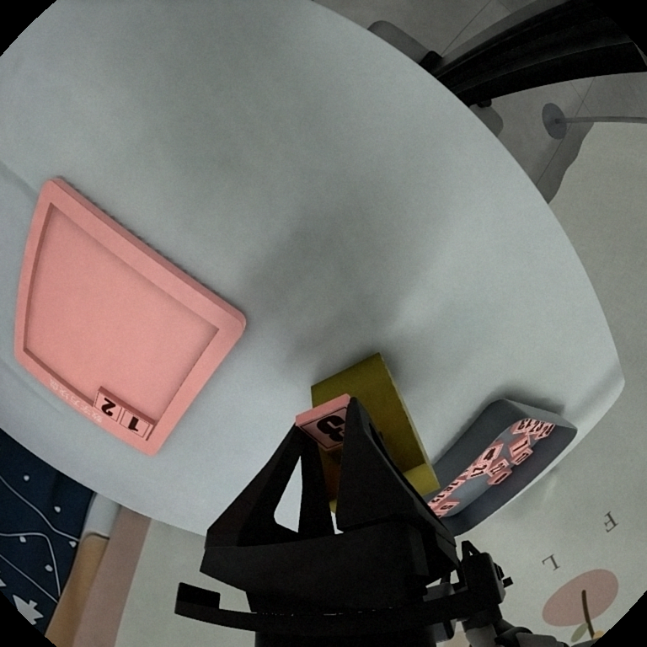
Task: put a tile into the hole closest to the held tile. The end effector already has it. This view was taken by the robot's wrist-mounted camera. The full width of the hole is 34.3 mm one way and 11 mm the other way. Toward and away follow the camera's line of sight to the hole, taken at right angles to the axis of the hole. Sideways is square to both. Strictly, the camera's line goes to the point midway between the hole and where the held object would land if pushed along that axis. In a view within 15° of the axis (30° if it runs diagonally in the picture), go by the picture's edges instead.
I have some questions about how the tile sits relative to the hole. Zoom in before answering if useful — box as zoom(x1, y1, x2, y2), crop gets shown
zoom(310, 370, 430, 490)
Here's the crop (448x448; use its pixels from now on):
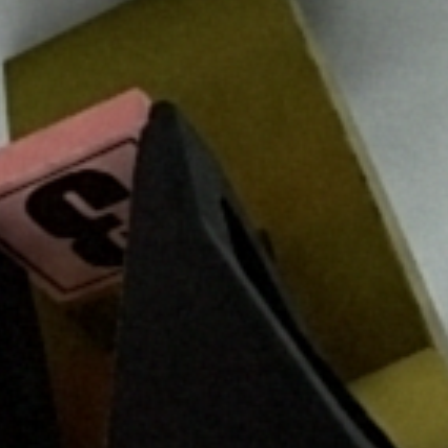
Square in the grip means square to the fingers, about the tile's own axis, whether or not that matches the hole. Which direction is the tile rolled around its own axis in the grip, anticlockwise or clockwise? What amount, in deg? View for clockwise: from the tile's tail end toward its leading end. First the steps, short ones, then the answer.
Across its leading end, its midline runs from (59, 285) to (239, 214)
Square in the fingers, that would run from (59, 284) to (239, 214)
So it's rolled about 1° anticlockwise
Final answer: Anticlockwise, 1°
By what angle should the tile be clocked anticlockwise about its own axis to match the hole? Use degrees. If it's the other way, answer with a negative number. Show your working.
Across its leading end, its midline runs from (59, 285) to (239, 214)
Matched to the hole, that would run from (59, 290) to (237, 208)
So it's rolled about 4° clockwise
Final answer: 4
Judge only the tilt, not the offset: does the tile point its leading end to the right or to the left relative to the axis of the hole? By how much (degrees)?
Right, 4°
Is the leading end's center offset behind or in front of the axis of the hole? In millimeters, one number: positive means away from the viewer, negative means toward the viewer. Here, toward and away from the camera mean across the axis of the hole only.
4.1
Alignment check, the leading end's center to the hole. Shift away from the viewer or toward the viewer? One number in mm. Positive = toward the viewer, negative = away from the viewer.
4.1
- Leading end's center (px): (146, 251)
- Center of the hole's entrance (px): (168, 299)
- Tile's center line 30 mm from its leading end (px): (38, 149)
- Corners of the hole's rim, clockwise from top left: (64, 312), (265, 226), (283, 282), (71, 368)
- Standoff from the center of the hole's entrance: 6.9 mm
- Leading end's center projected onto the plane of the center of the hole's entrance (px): (166, 274)
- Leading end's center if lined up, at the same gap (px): (148, 277)
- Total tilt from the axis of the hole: 5°
